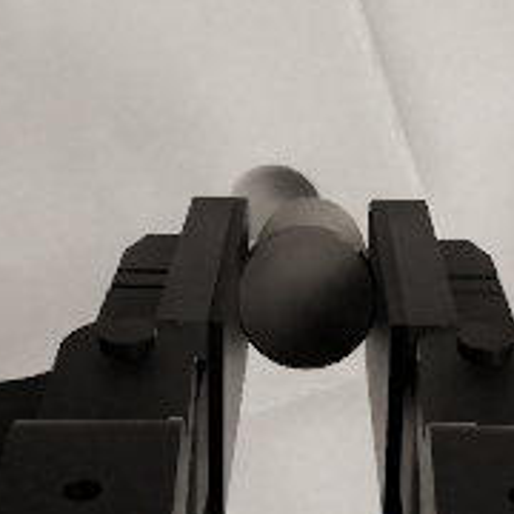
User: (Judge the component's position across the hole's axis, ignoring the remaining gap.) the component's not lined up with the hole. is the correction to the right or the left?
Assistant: to the left
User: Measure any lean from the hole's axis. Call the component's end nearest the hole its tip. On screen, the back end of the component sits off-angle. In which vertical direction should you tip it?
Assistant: Down
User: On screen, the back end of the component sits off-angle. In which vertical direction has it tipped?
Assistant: Up
